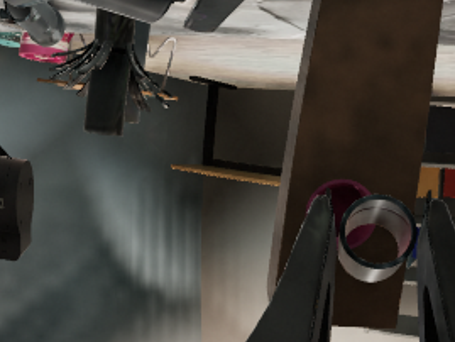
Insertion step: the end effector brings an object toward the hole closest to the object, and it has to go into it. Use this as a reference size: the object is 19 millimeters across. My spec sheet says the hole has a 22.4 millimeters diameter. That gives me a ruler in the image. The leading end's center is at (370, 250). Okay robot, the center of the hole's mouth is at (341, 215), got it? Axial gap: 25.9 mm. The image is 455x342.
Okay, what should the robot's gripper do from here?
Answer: Tilt the object's tail end 8° to the right and 26° toward the bottom of the picture, pivoting on its leading end. Shift the object 3.2 mm to the left and 6.2 mm toward the top of the picture. Then guide it straight in.
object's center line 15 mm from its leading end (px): (375, 239)
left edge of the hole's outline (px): (309, 215)
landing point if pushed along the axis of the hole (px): (351, 232)
